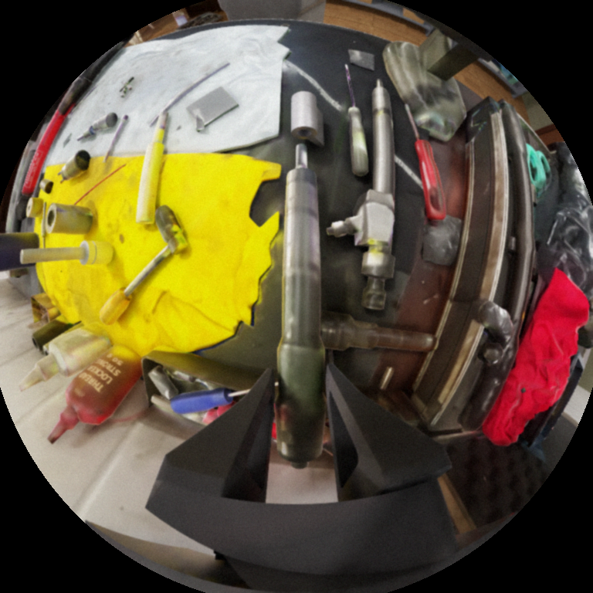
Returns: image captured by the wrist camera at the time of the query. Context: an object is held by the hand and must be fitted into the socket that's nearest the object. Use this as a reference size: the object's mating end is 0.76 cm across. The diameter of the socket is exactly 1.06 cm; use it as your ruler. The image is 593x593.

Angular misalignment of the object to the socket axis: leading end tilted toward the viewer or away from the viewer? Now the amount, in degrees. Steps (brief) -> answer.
If it were straight, the object would be seen about 61° from end-on
It's seen about 45° from end-on
Its back end leans 61 - 45 = 16° toward the viewer, so its leading end points away from the viewer
So: away, 16 degrees
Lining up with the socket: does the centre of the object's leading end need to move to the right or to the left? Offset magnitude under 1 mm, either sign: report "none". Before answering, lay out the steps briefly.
Leading end at (301,146), socket at (304,133)
Gap along the axis ≈ 14.0 mm
Pushed straight in, it lands at (301,131)
Its miss has a component of 2.9 px to the left
Scale that way ≈ 1.38 px/mm
Offset = 2.9 / 1.38 = 2.1 mm
So: right
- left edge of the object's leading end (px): (296,146)
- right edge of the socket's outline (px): (311,133)
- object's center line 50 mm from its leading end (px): (301,204)
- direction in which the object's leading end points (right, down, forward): [0.00, -1.00, 0.08]
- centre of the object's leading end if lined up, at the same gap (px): (304,148)
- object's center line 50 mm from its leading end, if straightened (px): (301,211)
